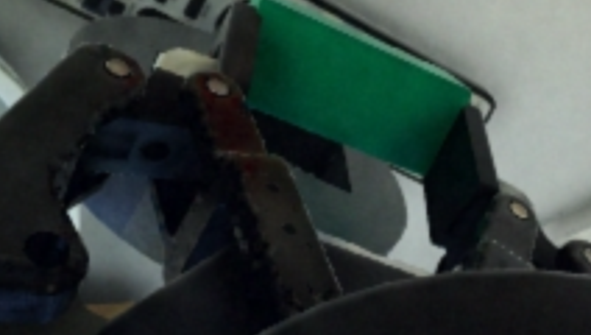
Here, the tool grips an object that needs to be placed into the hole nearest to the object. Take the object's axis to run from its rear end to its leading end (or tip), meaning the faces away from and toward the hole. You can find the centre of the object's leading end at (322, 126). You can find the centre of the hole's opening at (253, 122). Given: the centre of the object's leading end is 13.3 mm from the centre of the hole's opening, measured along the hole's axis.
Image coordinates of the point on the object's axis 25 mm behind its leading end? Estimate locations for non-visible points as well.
(361, 43)

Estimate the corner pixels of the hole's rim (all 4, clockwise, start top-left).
(157, 50), (343, 144), (352, 195), (142, 94)

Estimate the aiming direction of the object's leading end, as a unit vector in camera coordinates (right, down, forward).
[-0.43, 0.88, 0.21]

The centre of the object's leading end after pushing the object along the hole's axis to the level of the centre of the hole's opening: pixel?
(297, 163)

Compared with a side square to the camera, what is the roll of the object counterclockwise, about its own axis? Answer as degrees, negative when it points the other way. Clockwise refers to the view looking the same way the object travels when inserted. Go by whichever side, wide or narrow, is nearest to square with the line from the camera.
14.4

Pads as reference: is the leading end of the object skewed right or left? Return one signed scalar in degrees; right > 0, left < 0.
0.2

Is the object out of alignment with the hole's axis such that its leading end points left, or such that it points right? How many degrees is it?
Right, 7.7 deg

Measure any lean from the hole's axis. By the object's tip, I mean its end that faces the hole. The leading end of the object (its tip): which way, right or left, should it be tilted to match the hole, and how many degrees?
Left, 7.7°

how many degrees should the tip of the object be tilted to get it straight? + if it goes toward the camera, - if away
-9.1°

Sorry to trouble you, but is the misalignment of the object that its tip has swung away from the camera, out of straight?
No

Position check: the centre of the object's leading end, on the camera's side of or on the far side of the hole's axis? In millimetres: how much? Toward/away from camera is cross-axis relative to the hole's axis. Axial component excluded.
Camera's side, 7.7 mm

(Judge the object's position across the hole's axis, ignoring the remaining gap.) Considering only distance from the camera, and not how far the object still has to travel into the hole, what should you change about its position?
Move it farther from the camera

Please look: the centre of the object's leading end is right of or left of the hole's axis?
Right

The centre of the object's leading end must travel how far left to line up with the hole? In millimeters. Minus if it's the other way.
16.7
